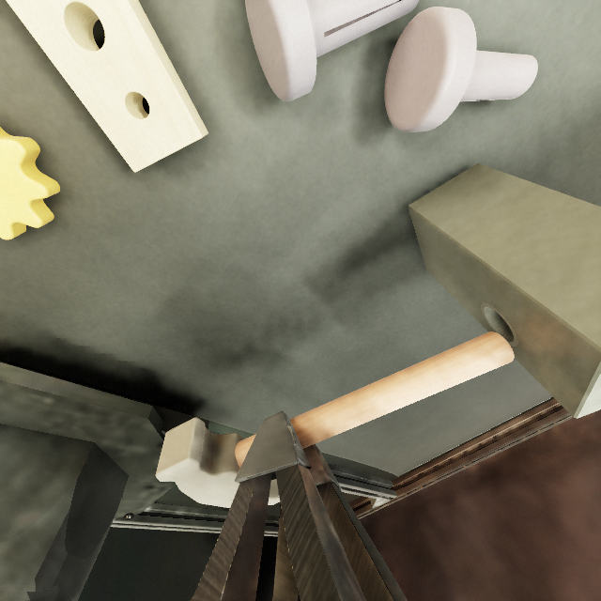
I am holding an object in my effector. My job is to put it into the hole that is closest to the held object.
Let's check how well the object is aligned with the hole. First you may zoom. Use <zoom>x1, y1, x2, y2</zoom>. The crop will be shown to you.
<zoom>370, 280, 580, 490</zoom>
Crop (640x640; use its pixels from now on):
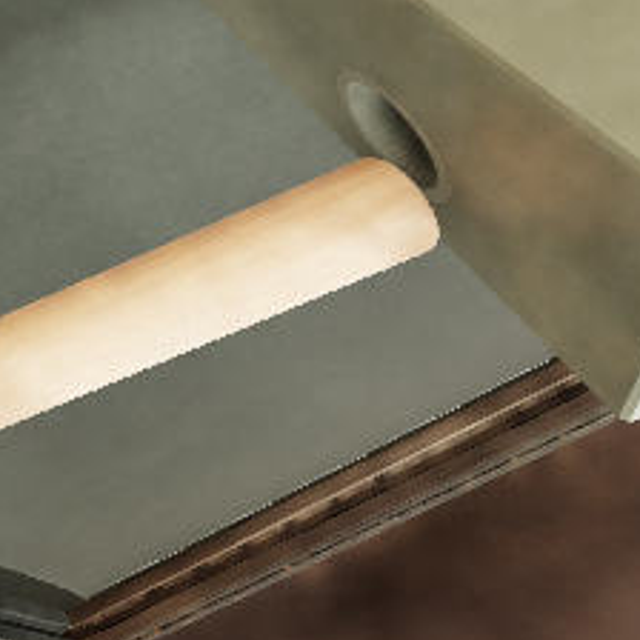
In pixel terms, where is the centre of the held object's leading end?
[405, 198]
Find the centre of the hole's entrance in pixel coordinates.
[390, 135]
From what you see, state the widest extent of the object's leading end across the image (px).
113 px
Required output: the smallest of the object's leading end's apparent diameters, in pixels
39 px
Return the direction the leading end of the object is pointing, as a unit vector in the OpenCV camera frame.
[0.88, -0.45, -0.15]
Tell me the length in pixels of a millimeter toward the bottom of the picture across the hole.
7.7
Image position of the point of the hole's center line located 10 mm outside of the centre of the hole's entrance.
[321, 167]
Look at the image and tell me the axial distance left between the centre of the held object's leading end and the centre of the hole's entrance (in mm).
5.0 mm
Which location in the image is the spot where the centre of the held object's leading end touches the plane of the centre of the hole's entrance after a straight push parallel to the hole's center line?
[443, 181]
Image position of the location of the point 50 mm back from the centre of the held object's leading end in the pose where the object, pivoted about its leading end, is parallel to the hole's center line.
[67, 353]
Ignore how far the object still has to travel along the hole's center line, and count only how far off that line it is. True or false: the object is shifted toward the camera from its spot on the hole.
True
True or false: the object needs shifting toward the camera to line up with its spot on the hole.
False
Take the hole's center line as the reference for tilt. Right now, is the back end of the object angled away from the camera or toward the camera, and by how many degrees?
Toward the camera, 4 degrees
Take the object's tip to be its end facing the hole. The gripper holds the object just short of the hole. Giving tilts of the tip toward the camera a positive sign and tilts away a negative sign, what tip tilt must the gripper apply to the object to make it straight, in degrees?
+4°
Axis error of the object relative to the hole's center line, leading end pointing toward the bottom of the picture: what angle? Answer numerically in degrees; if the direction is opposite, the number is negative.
+1
